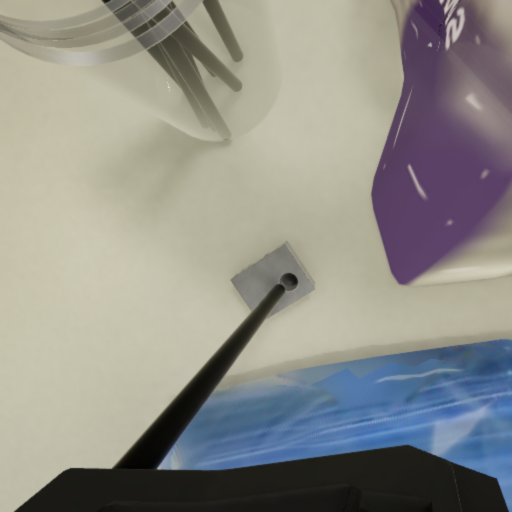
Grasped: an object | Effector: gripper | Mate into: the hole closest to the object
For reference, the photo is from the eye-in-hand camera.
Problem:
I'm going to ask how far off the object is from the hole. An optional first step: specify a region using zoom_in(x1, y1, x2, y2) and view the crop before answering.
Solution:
zoom_in(220, 230, 320, 330)
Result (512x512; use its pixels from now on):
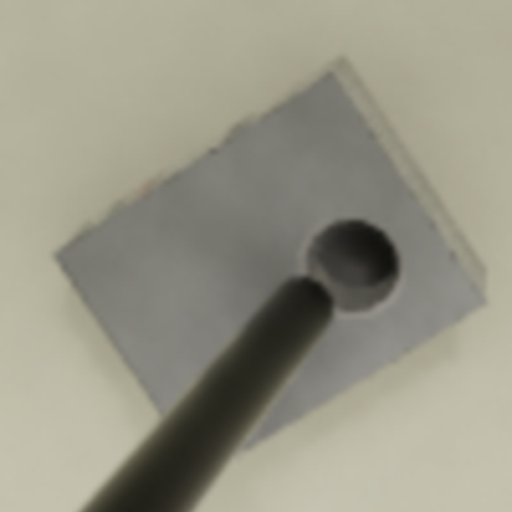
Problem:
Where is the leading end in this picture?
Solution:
(302, 308)
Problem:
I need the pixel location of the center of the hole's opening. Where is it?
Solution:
(352, 266)
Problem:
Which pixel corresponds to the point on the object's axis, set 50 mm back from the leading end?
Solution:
(205, 428)
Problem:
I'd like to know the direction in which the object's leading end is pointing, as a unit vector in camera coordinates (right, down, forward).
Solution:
[0.27, -0.17, 0.95]
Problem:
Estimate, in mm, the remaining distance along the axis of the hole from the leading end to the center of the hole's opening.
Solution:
Unclear from nearly end-on: probably 0 to 24 mm. A look from the side would help.
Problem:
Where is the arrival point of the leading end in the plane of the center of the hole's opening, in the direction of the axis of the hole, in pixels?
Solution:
(309, 289)
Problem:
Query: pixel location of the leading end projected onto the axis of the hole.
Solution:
(346, 284)
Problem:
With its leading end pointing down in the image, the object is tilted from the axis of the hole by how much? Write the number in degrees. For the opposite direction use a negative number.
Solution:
-2
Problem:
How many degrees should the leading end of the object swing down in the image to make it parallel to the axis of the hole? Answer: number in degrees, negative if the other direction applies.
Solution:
2
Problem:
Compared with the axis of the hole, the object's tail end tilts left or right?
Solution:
left
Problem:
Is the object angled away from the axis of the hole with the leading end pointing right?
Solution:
yes
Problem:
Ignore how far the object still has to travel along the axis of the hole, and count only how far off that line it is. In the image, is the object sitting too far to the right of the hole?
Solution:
No
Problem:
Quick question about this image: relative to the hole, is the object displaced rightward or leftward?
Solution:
It's displaced leftward.
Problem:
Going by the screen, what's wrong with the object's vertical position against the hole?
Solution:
It's low
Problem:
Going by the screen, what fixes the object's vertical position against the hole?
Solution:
Bring it higher
